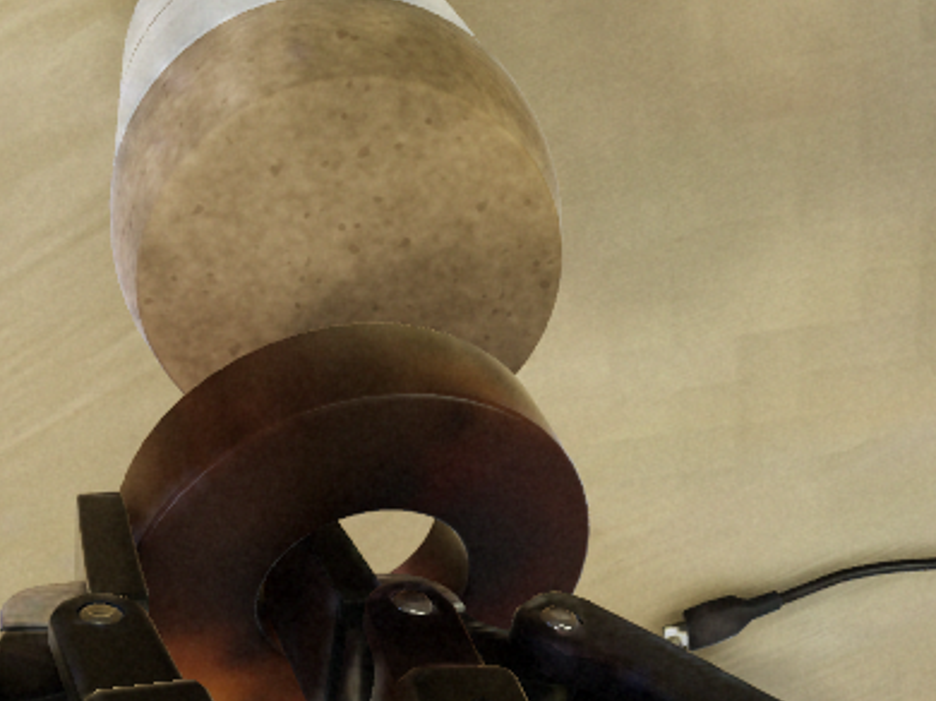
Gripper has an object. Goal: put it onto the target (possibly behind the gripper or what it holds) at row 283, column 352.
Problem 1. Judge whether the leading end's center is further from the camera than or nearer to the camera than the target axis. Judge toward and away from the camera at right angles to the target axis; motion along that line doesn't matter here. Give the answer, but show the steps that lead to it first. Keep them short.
Leading end at [338, 517], target at [352, 283]
Gap along the axis ≈ 28.1 mm
Pushed straight on, it lands at [322, 416]
Its miss has a component of 123.1 px further from the camera
Scale that way ≈ 4.68 px/mm
Offset = 123.1 / 4.68 = 26.3 mm
Final answer: further
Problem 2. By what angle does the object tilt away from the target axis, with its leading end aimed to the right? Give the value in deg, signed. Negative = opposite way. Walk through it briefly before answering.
Leading end at [338, 517]
10 mm back along its center line: [352, 558]
If it were straight, that would be at [344, 559]
The difference has a component of 8.2 px to the right
At about 6.23 px/mm, that's 8.2 / 6.23 = 1.3 mm
Its back end leans asin(1.3 / 10) = 7° that way, so its leading end points to the left
Final answer: -7
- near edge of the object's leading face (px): [296, 330]
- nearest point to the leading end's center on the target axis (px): [377, 376]
